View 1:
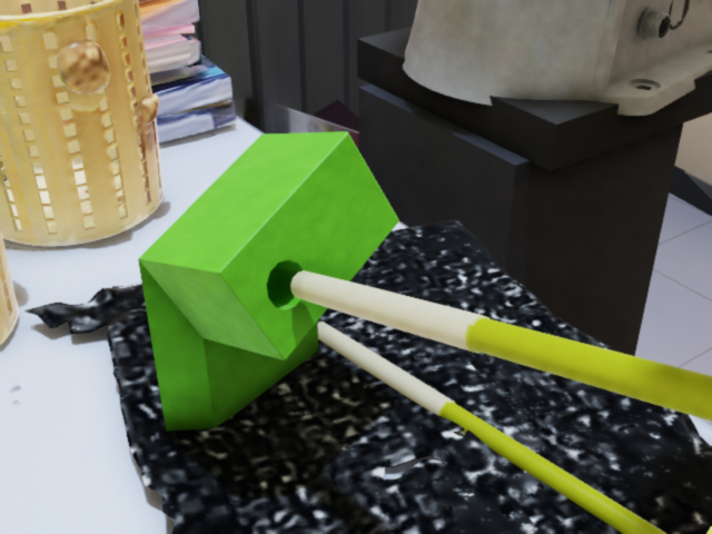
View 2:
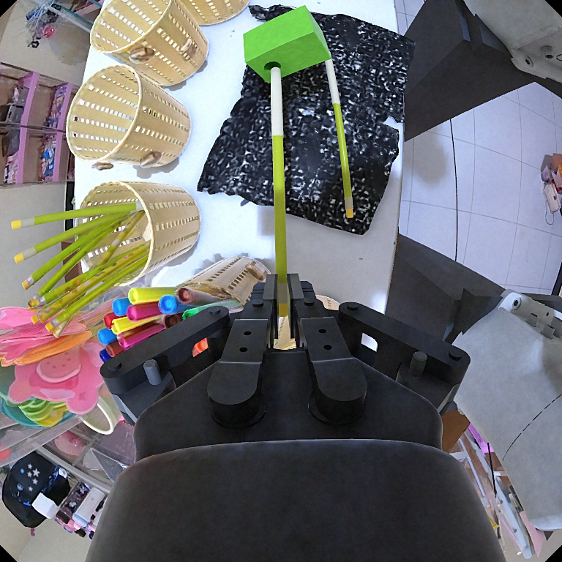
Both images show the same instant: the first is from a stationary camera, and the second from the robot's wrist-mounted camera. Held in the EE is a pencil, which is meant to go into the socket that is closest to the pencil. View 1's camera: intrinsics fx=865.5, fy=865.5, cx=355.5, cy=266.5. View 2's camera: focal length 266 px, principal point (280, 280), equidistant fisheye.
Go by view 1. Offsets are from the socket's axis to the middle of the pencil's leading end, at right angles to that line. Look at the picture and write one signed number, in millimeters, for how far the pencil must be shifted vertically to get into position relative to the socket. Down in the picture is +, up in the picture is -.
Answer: +0.7 mm

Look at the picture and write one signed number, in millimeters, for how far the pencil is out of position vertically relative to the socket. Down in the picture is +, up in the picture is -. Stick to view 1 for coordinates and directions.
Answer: -0.7 mm

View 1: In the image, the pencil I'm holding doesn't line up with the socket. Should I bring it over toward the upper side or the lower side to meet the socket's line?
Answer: lower

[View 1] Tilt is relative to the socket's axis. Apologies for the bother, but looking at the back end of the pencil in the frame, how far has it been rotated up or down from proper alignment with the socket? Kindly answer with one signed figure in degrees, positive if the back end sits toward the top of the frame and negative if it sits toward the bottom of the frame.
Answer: -4°

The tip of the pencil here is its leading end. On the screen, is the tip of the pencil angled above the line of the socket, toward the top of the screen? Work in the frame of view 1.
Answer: Yes

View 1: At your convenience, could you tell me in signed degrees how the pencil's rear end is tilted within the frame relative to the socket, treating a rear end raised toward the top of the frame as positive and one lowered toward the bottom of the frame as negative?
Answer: -4°

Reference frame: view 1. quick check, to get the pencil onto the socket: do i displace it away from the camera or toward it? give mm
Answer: toward the camera, 1.8 mm

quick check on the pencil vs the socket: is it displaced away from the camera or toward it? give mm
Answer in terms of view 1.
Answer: away from the camera, 1.8 mm

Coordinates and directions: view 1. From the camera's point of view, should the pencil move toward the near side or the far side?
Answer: Toward the near side.

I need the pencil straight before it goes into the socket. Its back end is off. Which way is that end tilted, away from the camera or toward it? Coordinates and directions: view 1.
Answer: Toward the camera.

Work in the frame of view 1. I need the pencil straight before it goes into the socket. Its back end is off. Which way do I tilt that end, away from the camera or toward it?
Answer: Away from the camera.
